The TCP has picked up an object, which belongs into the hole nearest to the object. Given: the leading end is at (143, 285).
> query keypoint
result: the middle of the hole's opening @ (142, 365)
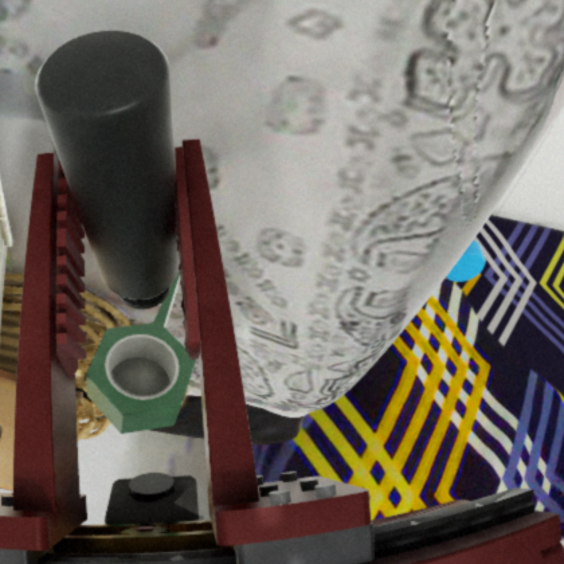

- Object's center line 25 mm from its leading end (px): (135, 246)
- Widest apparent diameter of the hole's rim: 67 px
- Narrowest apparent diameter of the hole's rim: 59 px
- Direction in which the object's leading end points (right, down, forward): [0.06, 0.49, 0.87]
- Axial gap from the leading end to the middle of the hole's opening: 34.9 mm
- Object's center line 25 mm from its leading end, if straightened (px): (151, 231)
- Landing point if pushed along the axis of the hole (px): (136, 341)

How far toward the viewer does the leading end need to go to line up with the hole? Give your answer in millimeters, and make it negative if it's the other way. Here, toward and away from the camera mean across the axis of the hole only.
9.7

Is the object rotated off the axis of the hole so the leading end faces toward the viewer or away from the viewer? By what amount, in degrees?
12° away
